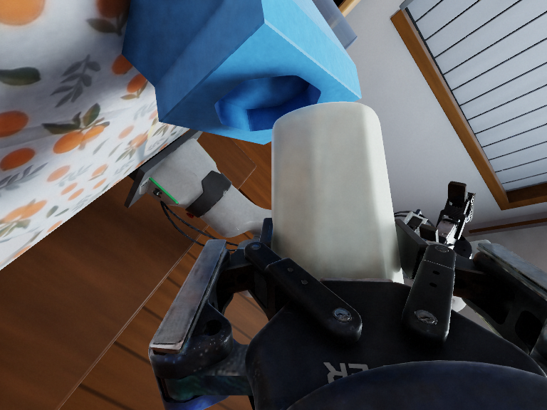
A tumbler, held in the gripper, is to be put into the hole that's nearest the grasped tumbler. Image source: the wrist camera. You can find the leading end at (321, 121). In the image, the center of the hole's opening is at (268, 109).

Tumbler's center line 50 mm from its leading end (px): (326, 196)
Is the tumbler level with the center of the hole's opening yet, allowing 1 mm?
No
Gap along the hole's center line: 16.2 mm
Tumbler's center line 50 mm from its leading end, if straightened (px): (334, 195)
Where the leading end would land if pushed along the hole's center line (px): (317, 97)
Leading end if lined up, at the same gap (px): (271, 131)
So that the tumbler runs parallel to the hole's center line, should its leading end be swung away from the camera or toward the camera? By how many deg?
Away, 5°
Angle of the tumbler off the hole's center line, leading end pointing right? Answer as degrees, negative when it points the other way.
+6
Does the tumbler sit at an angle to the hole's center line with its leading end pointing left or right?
Right
